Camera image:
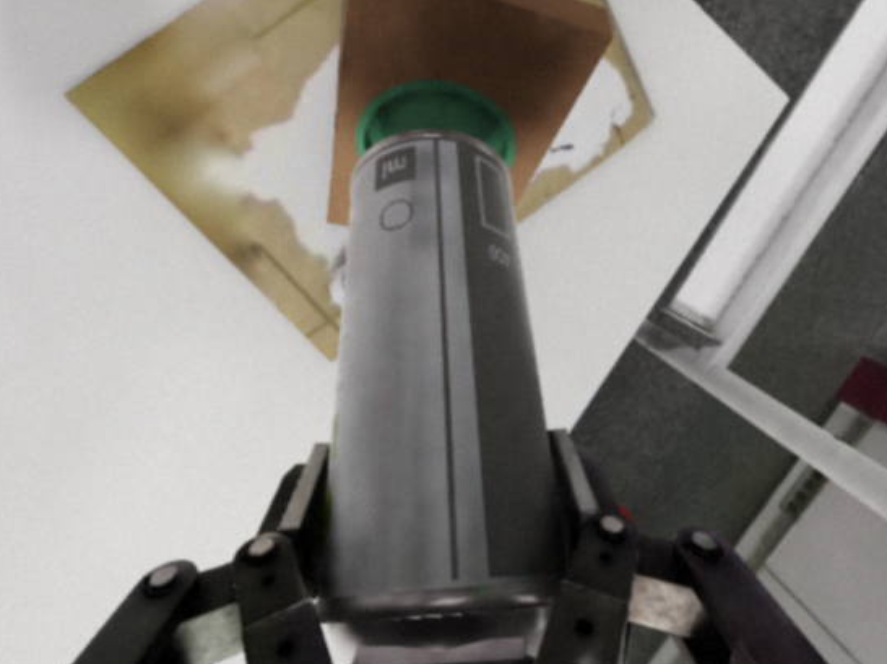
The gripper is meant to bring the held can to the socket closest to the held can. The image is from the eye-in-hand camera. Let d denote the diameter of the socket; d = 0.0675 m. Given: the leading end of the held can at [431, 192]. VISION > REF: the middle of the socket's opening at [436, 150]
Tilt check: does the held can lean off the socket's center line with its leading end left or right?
left
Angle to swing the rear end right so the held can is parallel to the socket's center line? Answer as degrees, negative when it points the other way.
-4
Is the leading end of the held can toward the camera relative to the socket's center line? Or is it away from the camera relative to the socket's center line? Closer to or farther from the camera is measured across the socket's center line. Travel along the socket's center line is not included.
toward
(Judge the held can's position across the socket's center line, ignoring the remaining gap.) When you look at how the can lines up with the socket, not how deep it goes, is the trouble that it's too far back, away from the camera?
No
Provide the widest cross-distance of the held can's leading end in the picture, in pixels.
161
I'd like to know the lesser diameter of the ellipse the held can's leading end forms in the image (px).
112
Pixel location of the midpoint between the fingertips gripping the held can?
[442, 449]
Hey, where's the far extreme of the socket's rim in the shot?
[432, 198]
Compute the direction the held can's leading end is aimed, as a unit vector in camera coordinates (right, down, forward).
[-0.07, -0.84, 0.53]
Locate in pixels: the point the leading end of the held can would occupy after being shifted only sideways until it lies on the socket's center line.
[432, 209]
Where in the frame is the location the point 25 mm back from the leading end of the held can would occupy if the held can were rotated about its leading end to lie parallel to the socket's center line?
[428, 240]
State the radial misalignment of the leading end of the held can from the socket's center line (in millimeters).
10.6
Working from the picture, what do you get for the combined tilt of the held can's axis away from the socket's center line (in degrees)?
4
